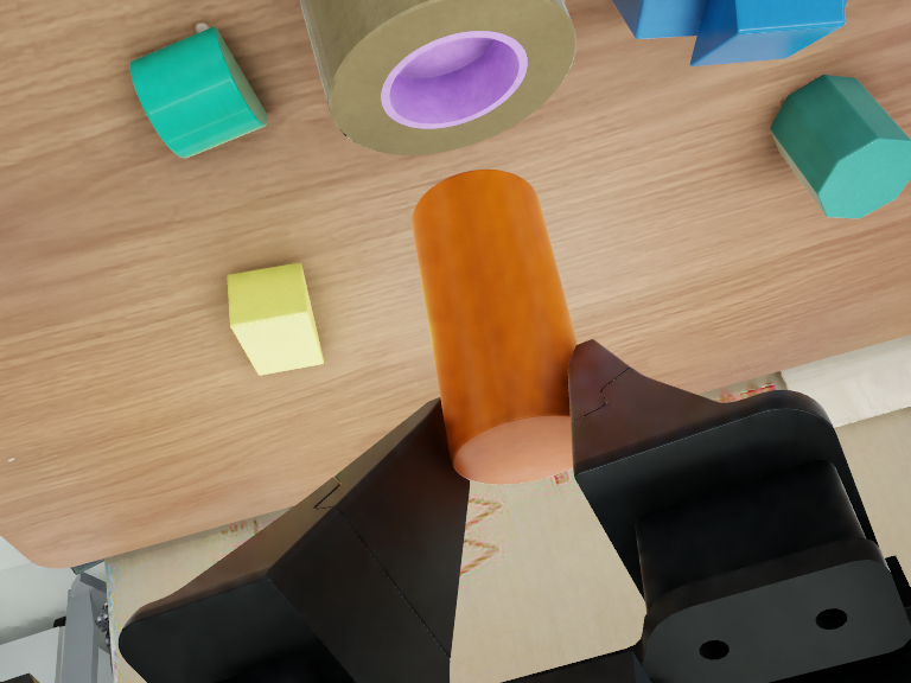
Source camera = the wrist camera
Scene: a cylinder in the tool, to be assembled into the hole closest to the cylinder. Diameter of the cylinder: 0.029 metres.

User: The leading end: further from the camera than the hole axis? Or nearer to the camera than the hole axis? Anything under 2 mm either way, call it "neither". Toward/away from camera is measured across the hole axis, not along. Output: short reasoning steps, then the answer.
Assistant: Leading end at x=475, y=213, hole at x=454, y=83
Gap along the axis ≈ 41.0 mm
Pushed straight in, it lands at x=427, y=65
Its miss has a component of 25.6 px nearer to the camera
Scale that way ≈ 2.41 px/mm
Offset = 25.6 / 2.41 = 10.6 mm
=> Nearer
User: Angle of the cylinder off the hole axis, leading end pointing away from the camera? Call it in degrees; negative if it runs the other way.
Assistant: +14
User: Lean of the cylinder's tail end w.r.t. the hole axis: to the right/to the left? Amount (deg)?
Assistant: 4° left
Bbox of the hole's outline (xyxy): [389, 37, 519, 123]
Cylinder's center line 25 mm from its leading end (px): x=494, y=303
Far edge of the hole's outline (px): x=465, y=117
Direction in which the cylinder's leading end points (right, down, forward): [-0.15, -0.83, 0.54]
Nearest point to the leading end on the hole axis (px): x=501, y=225
